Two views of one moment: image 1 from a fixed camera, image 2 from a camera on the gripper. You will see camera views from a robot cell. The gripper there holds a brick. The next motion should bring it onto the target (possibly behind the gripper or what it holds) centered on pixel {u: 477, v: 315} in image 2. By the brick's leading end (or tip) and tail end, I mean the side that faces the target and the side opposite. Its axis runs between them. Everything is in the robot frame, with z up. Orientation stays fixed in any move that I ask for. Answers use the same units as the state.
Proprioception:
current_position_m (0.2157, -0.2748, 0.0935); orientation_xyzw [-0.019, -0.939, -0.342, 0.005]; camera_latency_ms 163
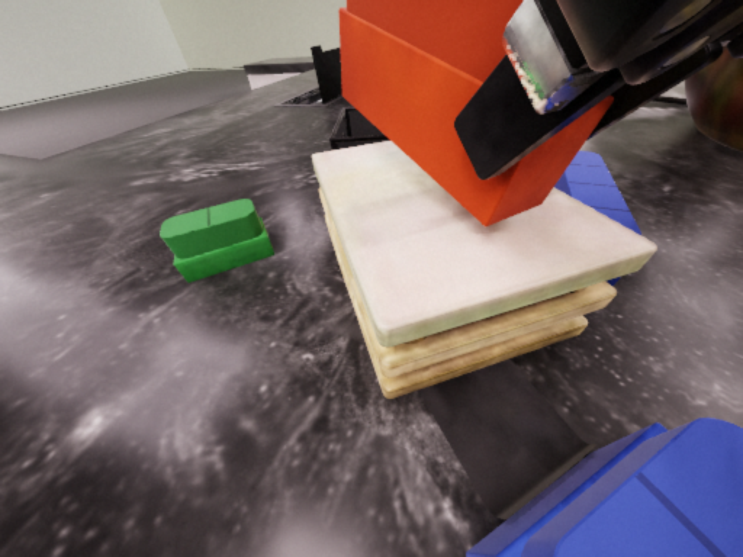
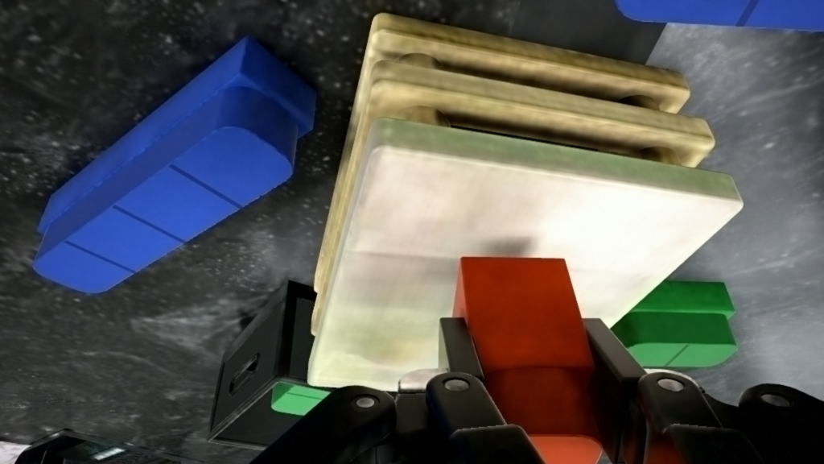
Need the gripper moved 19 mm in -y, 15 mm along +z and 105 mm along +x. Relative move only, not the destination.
(0.1050, -0.0190, 0.0150)
